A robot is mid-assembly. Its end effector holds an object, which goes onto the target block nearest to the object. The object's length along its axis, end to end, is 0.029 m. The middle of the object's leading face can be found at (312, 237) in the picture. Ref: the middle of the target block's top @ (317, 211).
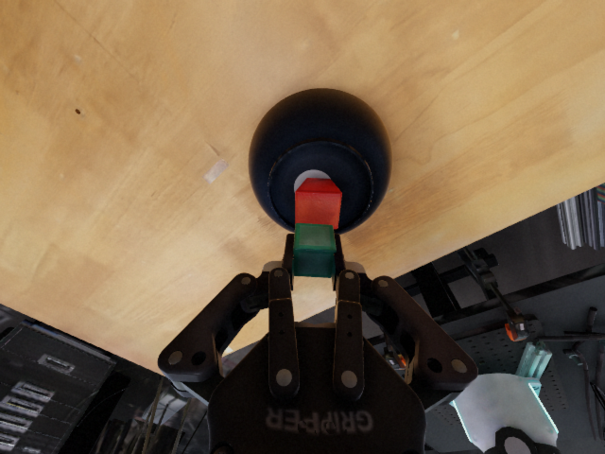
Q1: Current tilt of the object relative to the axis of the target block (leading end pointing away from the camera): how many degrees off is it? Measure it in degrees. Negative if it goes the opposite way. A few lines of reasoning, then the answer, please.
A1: Leading end at (312, 237)
20 mm back along its center line: (313, 254)
If it were straight, that would be at (312, 254)
The difference has a component of 0.4 px further from the camera
At about 1.05 px/mm, that's 0.4 / 1.05 = 0.4 mm
Its rear end leans asin(0.4 / 20) = 1° that way, so its leading end points nearer to the camera
Final answer: -1
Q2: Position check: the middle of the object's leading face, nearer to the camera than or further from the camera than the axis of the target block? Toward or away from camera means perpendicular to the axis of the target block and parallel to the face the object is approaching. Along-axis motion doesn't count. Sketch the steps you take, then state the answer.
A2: Leading end at (312, 237), target block at (317, 211)
Gap along the axis ≈ 34.1 mm
Pushed straight on, it lands at (313, 214)
Its miss has a component of 2.6 px further from the camera
Scale that way ≈ 0.95 px/mm
Offset = 2.6 / 0.95 = 2.7 mm
Final answer: Further
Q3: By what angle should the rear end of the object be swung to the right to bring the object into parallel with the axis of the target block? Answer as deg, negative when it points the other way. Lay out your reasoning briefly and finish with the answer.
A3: Leading end at (312, 237)
20 mm back along its center line: (313, 254)
If it were straight, that would be at (312, 254)
The difference has a component of 0.6 px to the right
At about 1.4 px/mm, that's 0.6 / 1.4 = 0.4 mm
Its rear end leans asin(0.4 / 20) = 1° that way, so its leading end points to the left
Final answer: -1
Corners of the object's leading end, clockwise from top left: (295, 222), (333, 224), (329, 251), (294, 249)
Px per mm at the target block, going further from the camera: 1.0
